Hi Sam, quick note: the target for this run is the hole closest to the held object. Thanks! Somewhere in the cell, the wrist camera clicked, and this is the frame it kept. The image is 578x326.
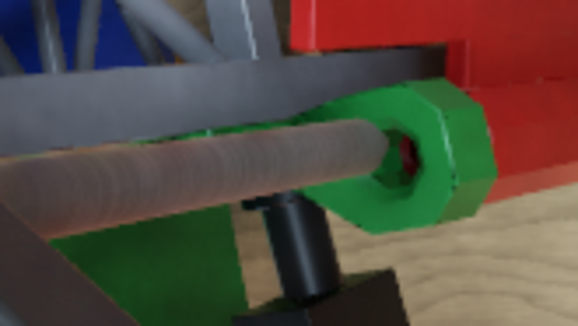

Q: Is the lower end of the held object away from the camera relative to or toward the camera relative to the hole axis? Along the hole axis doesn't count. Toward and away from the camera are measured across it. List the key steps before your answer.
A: Leading end at x=379, y=143, hole at x=386, y=159
Gap along the axis ≈ 3.6 mm
Pushed straight in, it lands at x=395, y=140
Its miss has a component of 12.8 px toward the camera
Scale that way ≈ 7.77 px/mm
Offset = 12.8 / 7.77 = 1.6 mm
Final answer: toward
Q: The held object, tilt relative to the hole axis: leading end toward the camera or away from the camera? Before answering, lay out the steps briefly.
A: Leading end at x=379, y=143
50 mm back along its center line: x=158, y=179
If it were straight, that would be at x=78, y=190
The difference has a component of 75.0 px toward the camera
At about 8.98 px/mm, that's 75.0 / 8.98 = 8.4 mm
Its tail end leans asin(8.4 / 50) = 10° that way, so its leading end points away from the camera
Final answer: away
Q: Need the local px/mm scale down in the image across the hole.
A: 9.1
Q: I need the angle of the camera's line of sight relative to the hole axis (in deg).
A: 31°
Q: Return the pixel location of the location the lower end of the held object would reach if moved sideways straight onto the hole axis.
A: x=369, y=162
